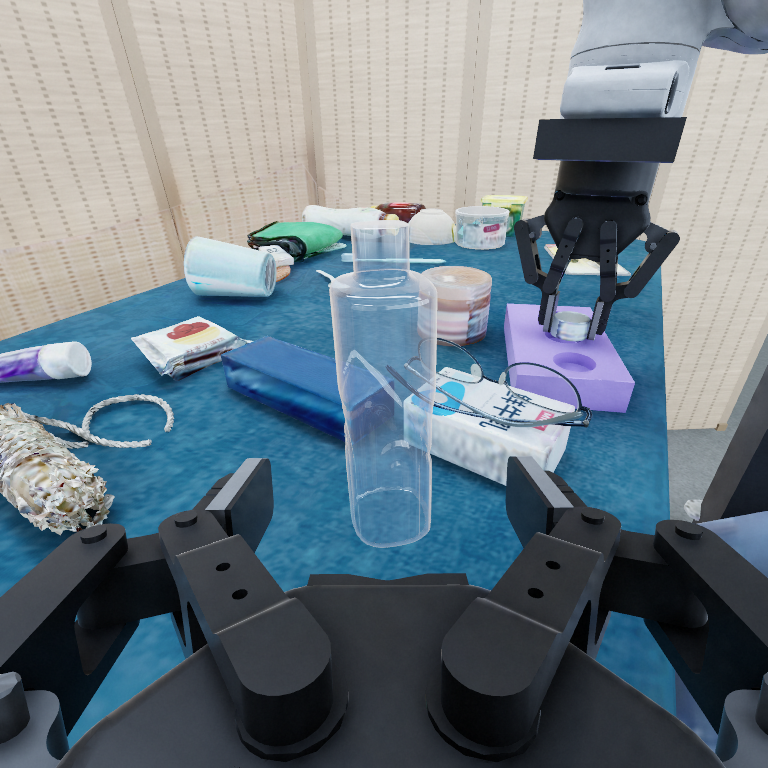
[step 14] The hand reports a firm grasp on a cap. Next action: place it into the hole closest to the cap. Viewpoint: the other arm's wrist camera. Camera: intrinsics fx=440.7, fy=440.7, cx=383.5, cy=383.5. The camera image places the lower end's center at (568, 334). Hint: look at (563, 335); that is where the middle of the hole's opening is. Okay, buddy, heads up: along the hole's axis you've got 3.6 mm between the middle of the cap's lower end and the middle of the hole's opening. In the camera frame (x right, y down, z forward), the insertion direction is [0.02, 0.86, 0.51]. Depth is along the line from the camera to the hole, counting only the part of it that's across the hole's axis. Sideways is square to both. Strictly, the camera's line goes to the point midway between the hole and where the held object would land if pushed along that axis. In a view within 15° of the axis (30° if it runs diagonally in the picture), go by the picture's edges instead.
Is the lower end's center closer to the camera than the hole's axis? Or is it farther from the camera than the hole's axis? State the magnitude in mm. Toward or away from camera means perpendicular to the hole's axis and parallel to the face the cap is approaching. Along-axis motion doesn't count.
Hard to tell from this view: somewhere between 8.0 mm closer and 3.0 mm farther. A closer look or another angle would help.
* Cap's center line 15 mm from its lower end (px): (571, 319)
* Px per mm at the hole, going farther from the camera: 0.4
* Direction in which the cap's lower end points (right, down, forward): [0.00, 0.88, 0.48]
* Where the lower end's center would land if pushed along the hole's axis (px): (567, 337)
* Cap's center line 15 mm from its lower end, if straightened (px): (571, 320)
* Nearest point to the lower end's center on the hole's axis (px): (564, 332)
